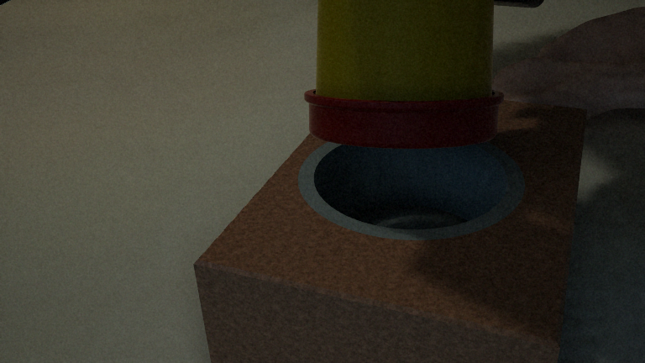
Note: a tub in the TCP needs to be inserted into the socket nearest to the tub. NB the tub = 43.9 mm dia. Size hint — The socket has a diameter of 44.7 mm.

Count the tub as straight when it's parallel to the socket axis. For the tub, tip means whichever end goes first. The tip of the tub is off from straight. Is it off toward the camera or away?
toward

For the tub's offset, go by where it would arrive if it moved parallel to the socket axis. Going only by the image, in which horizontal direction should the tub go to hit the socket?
Rightward
